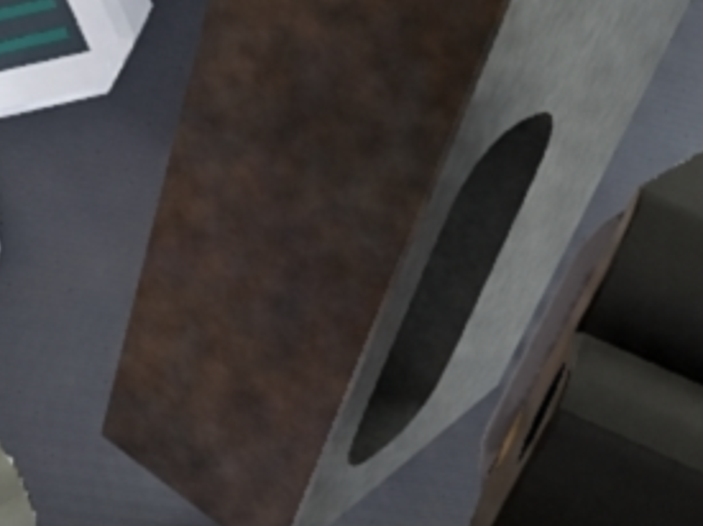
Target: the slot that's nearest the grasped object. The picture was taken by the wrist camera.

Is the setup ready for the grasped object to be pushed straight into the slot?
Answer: Not yet. Move the grasped object 3.4 mm toward the bottom of the picture and 1.9 mm toward the viewer. Then guide it straight in.

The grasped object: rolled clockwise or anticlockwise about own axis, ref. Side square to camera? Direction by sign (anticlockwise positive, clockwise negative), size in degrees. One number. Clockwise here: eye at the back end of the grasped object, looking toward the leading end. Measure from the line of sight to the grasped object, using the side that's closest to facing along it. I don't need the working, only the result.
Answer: 35.9
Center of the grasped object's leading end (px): [540, 333]
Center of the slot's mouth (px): [447, 300]
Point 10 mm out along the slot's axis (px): [510, 345]
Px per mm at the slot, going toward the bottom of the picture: 7.9
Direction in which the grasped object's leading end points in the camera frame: [-0.80, -0.58, 0.17]
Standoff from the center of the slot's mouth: 11.9 mm
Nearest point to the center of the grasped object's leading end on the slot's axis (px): [522, 354]
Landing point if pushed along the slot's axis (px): [465, 281]
